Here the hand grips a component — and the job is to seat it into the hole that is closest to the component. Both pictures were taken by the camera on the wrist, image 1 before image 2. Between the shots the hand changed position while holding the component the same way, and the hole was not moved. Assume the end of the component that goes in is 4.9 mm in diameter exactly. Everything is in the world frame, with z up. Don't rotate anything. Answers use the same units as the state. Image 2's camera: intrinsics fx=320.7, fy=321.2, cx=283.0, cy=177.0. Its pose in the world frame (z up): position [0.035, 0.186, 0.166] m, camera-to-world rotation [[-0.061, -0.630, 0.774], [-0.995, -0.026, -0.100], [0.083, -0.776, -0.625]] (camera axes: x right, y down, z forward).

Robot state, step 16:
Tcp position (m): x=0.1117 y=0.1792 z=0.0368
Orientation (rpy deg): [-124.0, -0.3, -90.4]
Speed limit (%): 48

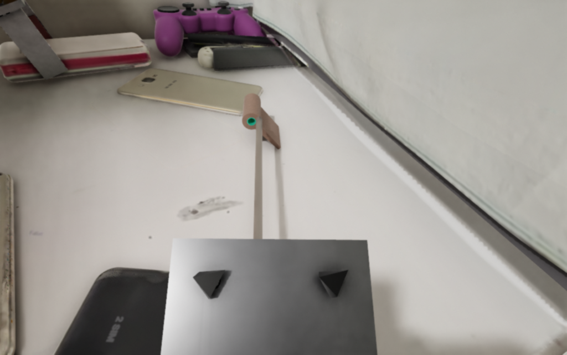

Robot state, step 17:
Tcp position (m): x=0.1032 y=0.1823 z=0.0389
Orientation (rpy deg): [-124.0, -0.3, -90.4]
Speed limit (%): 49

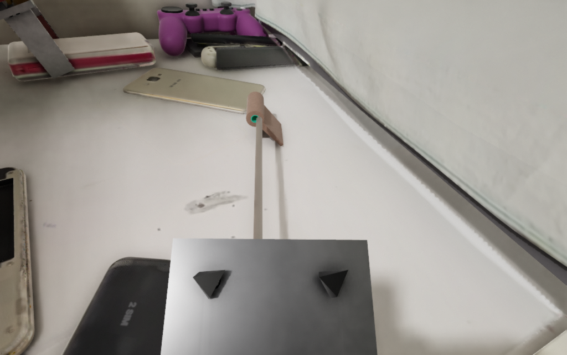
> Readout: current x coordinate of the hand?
0.1032 m
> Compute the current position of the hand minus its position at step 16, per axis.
x=-0.0085 y=0.0031 z=0.0021
